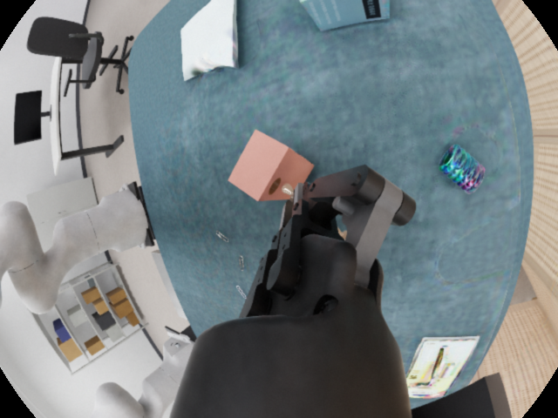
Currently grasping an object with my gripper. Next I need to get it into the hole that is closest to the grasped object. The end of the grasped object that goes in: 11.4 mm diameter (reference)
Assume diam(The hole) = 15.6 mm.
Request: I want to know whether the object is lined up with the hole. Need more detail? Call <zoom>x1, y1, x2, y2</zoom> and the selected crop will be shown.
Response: <zoom>230, 130, 330, 230</zoom>
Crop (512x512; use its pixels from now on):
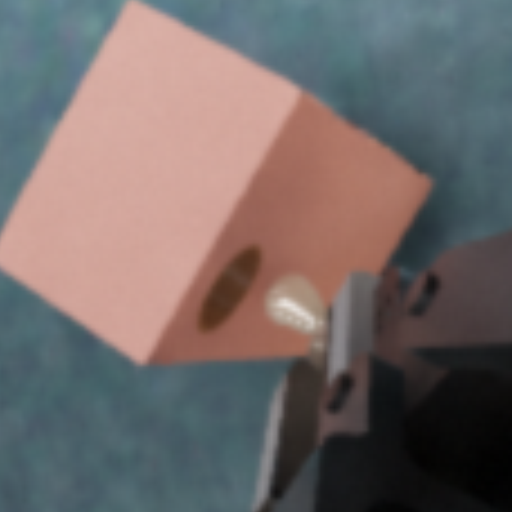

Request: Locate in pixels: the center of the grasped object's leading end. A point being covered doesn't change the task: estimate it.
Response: (276, 288)

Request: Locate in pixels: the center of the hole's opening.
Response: (230, 289)

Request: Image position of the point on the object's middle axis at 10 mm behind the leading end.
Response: (322, 326)

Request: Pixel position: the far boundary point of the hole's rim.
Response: (243, 297)

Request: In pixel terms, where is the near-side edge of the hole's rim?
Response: (216, 281)

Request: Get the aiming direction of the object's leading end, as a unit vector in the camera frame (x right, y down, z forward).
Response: [-0.72, -0.62, 0.32]

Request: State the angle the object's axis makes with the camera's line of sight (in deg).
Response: 69

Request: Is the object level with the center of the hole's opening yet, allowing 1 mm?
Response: No

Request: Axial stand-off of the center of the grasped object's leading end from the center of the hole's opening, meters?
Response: 0.007 m

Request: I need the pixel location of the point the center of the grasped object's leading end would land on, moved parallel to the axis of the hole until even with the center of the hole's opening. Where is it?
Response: (241, 266)

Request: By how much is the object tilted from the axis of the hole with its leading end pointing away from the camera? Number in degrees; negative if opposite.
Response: 4

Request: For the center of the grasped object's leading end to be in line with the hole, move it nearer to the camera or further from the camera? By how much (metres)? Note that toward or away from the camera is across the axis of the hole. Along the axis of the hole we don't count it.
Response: Hard to tell from this view: probably between 0.007 m nearer and 0.003 m further. I'd look again from closer, or from another side.
